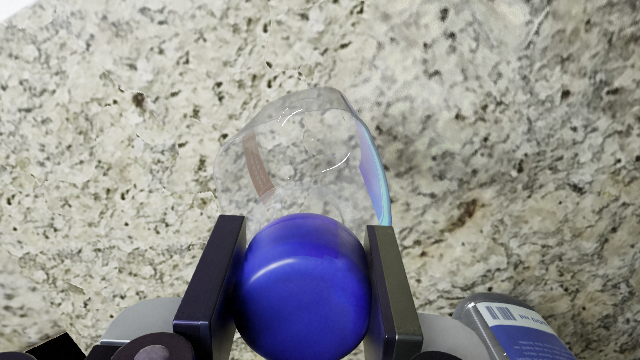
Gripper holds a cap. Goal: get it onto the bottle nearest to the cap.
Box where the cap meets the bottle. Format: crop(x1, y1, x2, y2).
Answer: crop(200, 110, 450, 360)
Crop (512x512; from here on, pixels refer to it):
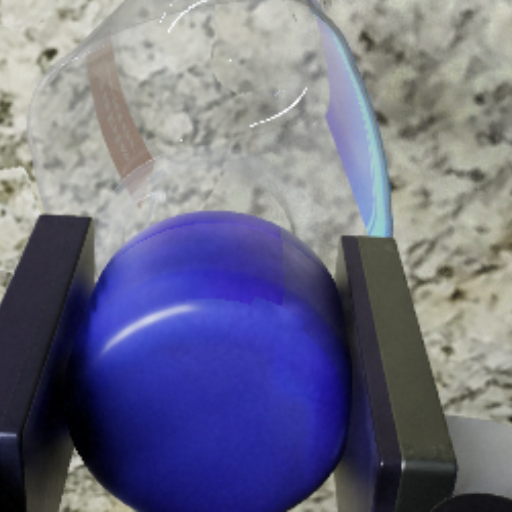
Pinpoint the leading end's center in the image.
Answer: (216, 325)
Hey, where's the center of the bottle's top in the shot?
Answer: (207, 262)
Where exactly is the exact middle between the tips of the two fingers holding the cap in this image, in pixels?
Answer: (219, 289)
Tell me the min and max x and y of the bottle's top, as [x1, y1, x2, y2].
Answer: [101, 162, 311, 355]
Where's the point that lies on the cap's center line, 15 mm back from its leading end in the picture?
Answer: (210, 401)
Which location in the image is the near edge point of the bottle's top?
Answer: (214, 161)
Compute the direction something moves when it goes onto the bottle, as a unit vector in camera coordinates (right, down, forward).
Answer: [0.00, -0.29, 0.96]
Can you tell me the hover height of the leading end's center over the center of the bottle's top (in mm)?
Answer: 18.3 mm
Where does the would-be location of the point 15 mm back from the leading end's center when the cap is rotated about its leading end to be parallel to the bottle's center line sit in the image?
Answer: (212, 397)
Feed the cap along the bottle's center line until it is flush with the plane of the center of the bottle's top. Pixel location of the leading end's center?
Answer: (220, 261)
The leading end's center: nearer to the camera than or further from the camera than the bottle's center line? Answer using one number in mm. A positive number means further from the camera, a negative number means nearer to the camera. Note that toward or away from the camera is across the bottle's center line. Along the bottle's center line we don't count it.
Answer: -0.3
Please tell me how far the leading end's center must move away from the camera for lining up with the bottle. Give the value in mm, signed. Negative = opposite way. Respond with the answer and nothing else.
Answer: 0.3
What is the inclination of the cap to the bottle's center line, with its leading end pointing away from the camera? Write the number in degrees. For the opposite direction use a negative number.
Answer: -2.2
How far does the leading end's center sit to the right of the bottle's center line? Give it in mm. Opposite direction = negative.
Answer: 1.9
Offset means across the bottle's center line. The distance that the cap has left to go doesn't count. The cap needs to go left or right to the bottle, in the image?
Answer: Left
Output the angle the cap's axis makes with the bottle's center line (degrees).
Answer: 2.3 deg
